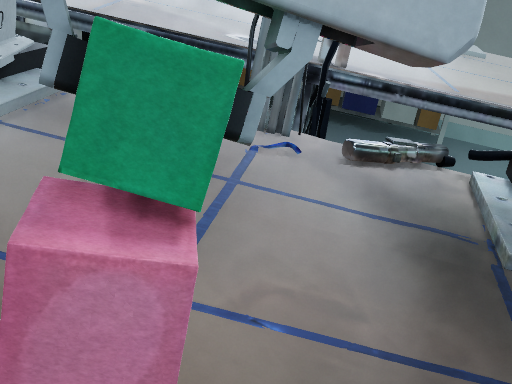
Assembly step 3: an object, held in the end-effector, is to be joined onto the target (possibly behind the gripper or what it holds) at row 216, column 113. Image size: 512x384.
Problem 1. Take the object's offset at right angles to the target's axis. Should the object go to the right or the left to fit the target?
It should go to the left.

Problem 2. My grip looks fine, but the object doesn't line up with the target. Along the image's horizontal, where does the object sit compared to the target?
To the right of it.

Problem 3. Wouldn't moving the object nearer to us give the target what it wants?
Yes

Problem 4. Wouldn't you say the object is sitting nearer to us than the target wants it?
No

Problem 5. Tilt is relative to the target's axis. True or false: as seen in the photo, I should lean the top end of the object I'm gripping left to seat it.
True

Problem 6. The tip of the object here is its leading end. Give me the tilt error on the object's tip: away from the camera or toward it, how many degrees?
Toward the camera, 7°

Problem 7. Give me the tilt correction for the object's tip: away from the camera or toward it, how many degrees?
Away from the camera, 7°
